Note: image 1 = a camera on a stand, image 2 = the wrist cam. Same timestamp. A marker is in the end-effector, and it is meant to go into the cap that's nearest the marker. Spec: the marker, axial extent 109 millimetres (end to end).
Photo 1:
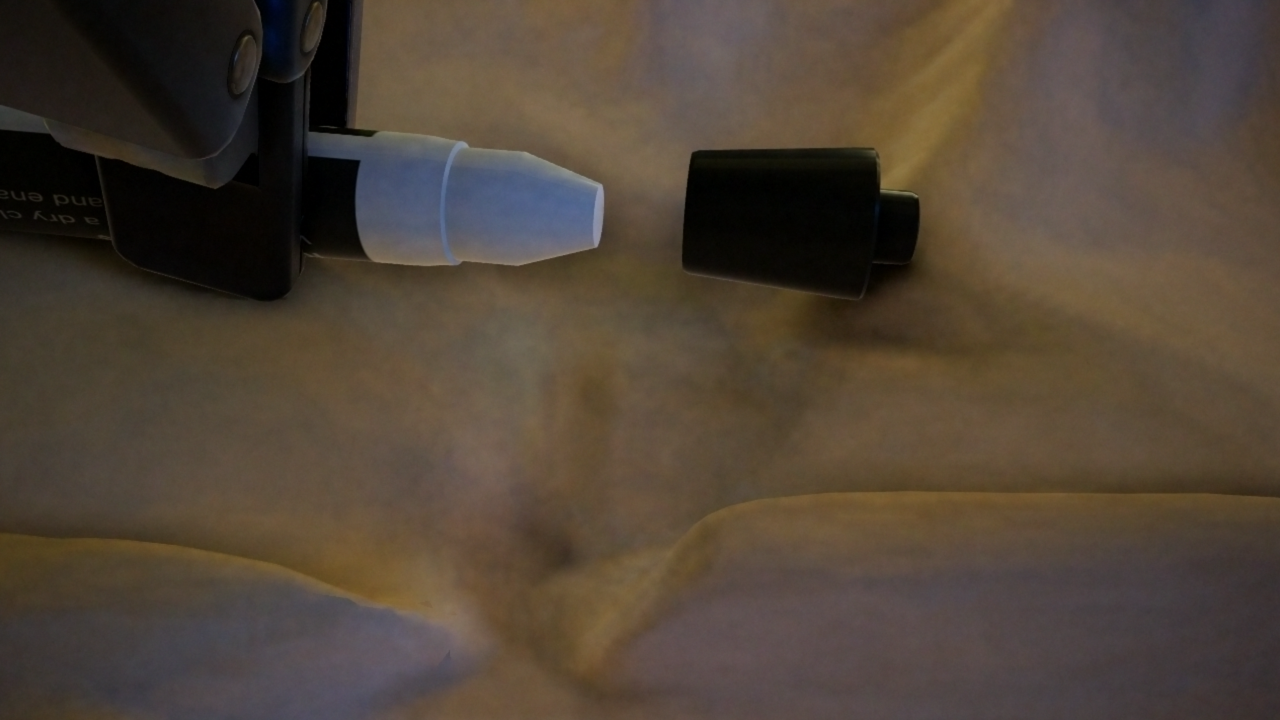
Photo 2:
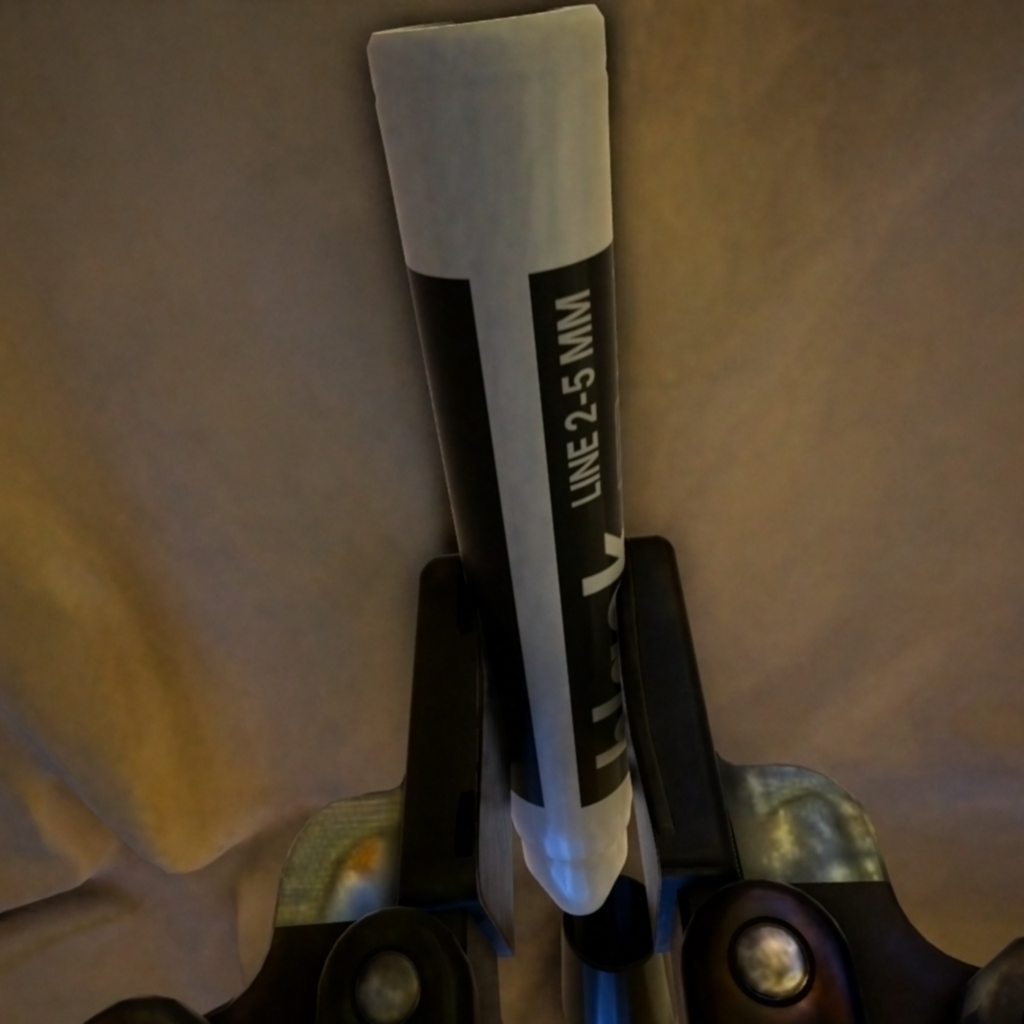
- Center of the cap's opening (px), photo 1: (688, 212)
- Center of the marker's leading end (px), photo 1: (598, 215)
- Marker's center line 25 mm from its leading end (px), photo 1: (408, 199)
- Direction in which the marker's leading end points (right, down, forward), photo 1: [0.99, 0.10, -0.10]
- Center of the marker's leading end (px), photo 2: (579, 889)
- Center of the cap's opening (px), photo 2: (612, 918)
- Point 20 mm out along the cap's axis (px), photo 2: (605, 835)
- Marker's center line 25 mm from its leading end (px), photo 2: (567, 773)
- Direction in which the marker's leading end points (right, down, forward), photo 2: [0.11, 0.84, 0.53]
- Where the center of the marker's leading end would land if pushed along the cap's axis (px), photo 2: (585, 932)
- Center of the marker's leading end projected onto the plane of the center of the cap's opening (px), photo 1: (685, 222)
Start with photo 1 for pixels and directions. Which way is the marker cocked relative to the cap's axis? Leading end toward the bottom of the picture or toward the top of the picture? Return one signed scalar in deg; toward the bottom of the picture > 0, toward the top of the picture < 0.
1
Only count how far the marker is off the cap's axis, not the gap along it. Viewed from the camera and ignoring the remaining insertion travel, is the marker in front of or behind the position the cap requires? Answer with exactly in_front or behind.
in_front
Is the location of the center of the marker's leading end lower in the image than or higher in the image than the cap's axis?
Lower
